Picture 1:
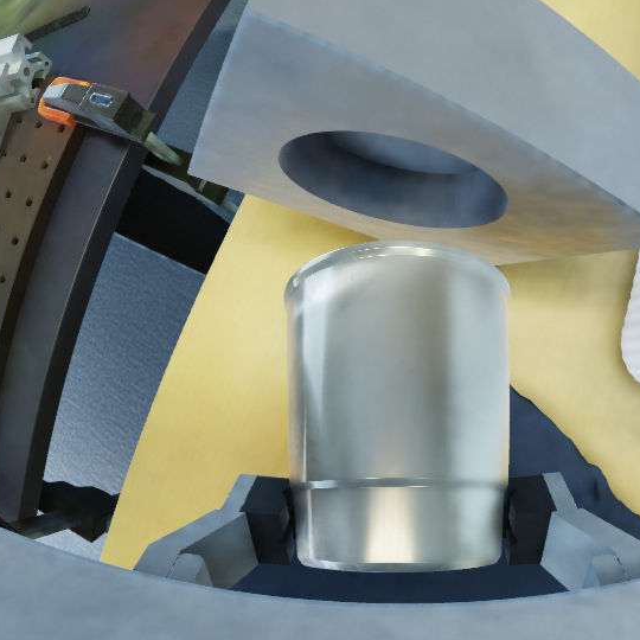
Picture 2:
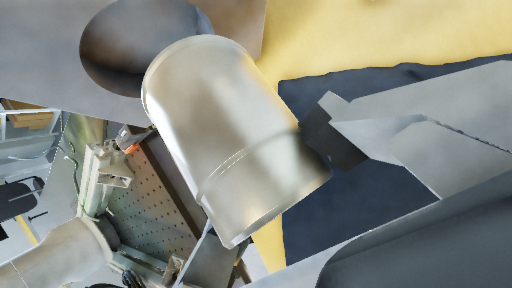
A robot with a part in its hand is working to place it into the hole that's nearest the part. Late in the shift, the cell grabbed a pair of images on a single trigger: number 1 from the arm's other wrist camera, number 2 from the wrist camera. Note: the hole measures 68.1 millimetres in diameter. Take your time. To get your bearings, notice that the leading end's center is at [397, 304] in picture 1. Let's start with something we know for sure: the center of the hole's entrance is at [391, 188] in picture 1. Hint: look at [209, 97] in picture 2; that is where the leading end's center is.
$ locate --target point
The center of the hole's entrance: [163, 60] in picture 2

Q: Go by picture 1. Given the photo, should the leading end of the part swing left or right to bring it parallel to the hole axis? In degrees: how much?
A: Right, 11°
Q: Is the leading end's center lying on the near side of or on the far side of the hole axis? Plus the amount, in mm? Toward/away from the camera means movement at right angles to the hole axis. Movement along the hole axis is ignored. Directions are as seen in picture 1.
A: Far side, 4.4 mm
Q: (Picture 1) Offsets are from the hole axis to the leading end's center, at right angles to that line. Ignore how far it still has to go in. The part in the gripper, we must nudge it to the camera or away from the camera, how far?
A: To the camera, 4.4 mm.
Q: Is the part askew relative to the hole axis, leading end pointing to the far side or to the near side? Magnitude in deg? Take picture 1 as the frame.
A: Far side, 22°
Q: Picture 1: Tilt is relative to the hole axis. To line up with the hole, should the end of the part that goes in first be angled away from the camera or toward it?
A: toward
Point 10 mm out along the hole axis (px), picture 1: [384, 220]
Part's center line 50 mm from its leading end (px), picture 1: [399, 482]
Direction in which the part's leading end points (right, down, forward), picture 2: [-0.53, -0.74, 0.42]
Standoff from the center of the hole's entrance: 32.1 mm
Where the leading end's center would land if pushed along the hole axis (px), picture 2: [178, 51]
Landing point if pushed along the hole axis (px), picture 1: [419, 199]
